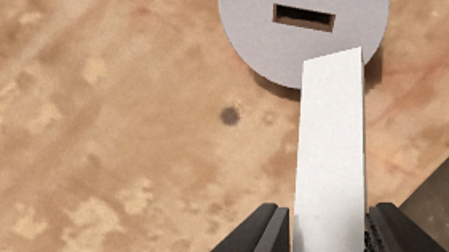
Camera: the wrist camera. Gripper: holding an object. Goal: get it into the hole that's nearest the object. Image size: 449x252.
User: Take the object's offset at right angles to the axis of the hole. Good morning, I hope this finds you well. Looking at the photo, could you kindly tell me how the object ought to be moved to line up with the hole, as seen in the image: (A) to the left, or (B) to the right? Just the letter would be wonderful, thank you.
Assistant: A
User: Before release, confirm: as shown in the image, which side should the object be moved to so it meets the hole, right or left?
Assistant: Left
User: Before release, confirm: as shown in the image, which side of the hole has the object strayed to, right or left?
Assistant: Right
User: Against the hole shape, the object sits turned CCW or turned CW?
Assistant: CCW
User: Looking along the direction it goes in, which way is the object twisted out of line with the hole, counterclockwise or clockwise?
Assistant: It's twisted 26° counterclockwise out of line.
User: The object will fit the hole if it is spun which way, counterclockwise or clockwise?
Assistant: clockwise
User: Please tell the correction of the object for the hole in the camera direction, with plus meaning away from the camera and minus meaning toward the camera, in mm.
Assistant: +2.5 mm
